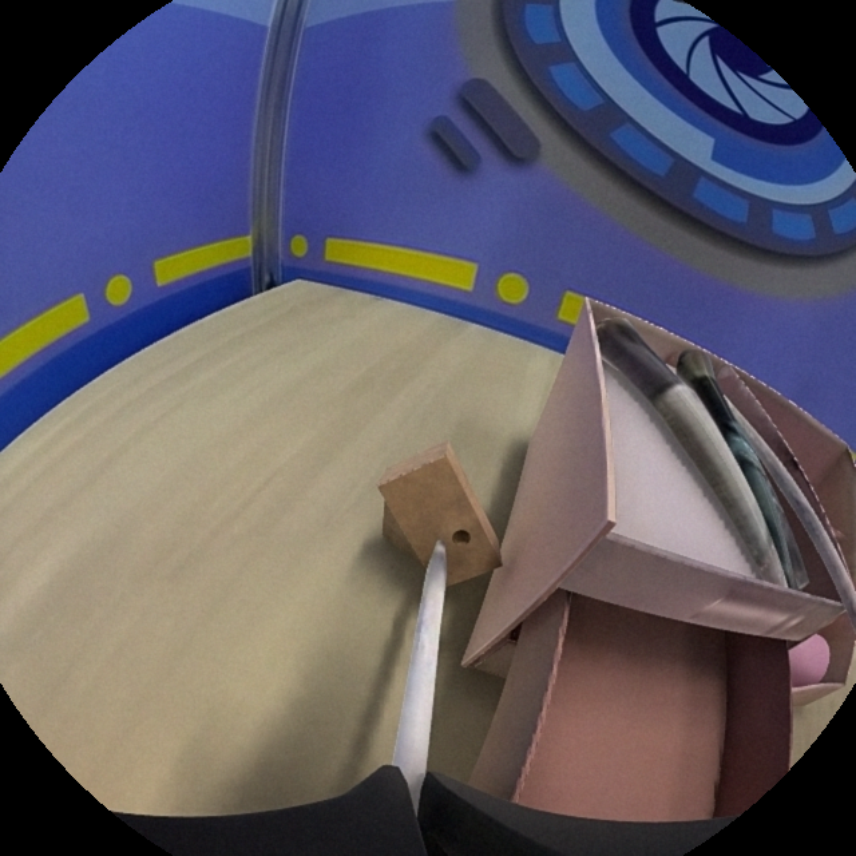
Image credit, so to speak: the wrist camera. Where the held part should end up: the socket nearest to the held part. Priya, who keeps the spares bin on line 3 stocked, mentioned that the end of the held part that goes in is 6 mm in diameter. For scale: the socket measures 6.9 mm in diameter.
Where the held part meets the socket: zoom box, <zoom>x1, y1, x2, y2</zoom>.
<zoom>370, 480, 510, 620</zoom>
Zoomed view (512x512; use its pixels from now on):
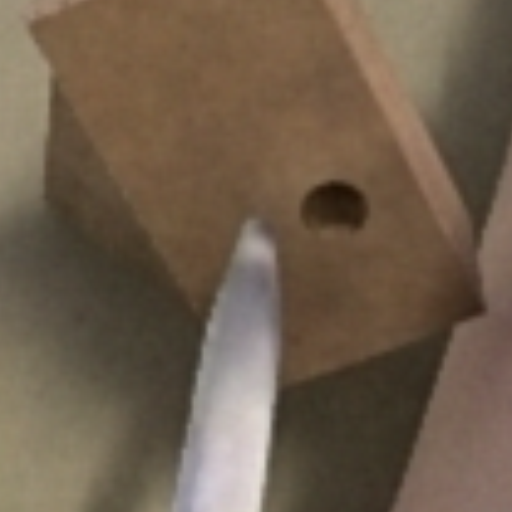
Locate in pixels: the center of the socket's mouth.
[334, 210]
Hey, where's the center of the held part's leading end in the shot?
[258, 231]
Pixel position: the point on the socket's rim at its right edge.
[369, 212]
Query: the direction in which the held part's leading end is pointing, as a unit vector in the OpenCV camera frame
[0.11, -0.33, 0.94]
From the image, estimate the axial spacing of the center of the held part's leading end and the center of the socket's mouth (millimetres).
1.1 mm
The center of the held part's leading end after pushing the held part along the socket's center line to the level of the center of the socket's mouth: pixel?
[258, 225]
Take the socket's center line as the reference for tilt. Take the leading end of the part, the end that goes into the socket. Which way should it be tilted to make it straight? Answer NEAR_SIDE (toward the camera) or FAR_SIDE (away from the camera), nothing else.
FAR_SIDE
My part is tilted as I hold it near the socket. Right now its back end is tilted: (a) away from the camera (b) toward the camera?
a
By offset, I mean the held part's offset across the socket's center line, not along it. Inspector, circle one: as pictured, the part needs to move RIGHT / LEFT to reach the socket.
Right
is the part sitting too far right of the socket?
no
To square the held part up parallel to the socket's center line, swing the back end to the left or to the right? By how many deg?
Right, 1°
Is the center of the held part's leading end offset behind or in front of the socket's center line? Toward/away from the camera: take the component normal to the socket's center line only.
Behind
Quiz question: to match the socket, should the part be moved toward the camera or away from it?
Toward it
